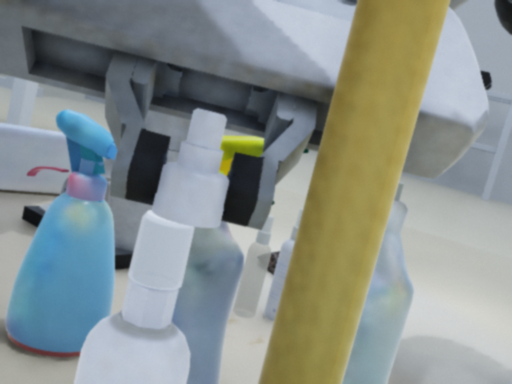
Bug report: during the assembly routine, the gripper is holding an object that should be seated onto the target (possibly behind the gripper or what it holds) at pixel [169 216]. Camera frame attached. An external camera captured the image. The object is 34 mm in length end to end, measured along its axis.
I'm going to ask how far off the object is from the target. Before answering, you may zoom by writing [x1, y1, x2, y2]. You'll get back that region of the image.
[70, 80, 250, 260]
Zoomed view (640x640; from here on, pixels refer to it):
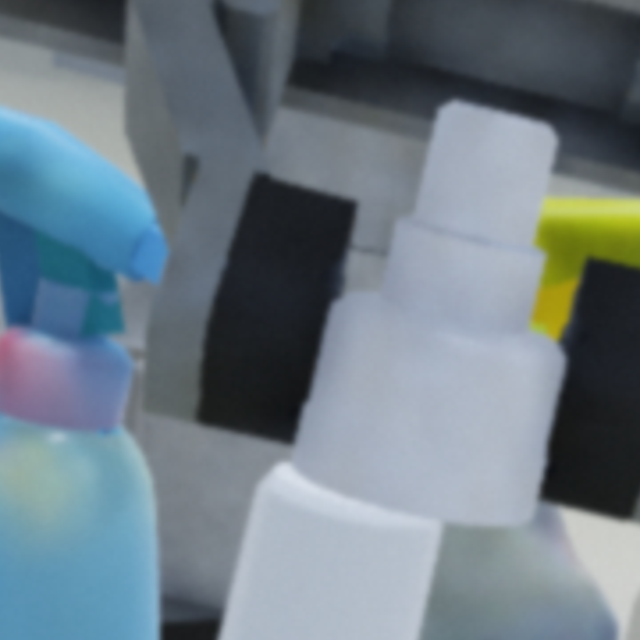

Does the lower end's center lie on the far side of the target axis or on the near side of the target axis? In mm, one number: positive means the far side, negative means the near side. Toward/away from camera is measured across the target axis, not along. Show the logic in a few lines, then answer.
Lower end at (412, 488), target at (355, 485)
Gap along the axis ≈ 2.7 mm
Pushed straight on, it lands at (405, 517)
Its miss has a component of 20.0 px to the near side
Scale that way ≈ 2.43 px/mm
Offset = 20.0 / 2.43 = 8.2 mm
So: -8.2

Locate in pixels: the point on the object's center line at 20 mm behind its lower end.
(464, 269)

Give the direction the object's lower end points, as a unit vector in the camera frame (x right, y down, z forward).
[-0.24, 0.96, 0.14]

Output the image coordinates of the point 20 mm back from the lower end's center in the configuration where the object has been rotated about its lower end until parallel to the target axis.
(465, 270)
